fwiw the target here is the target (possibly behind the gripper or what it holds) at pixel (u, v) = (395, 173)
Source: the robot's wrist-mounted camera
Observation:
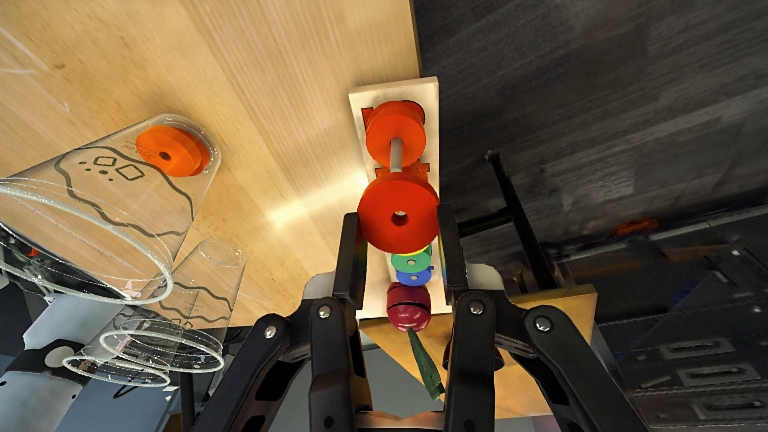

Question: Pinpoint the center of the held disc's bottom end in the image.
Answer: [399, 209]

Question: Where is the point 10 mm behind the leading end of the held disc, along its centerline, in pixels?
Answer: [398, 220]

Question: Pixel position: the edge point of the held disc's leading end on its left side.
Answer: [360, 207]

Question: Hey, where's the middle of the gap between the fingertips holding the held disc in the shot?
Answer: [399, 216]

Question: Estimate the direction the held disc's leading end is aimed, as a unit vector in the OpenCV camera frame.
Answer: [0.09, -0.49, 0.87]

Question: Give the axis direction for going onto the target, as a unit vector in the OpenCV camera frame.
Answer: [0.05, -0.70, 0.71]

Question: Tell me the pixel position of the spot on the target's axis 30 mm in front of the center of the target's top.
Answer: [394, 212]

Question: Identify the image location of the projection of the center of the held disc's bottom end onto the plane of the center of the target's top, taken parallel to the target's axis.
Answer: [399, 173]

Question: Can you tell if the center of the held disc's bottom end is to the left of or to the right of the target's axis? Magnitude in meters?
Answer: Right, 0.0021 m

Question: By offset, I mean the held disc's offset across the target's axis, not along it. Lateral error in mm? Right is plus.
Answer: 2.1 mm

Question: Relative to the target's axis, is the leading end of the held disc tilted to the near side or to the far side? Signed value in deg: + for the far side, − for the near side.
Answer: 15.2

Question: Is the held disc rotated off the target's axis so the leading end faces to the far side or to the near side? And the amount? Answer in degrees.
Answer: Far side, 15.2°
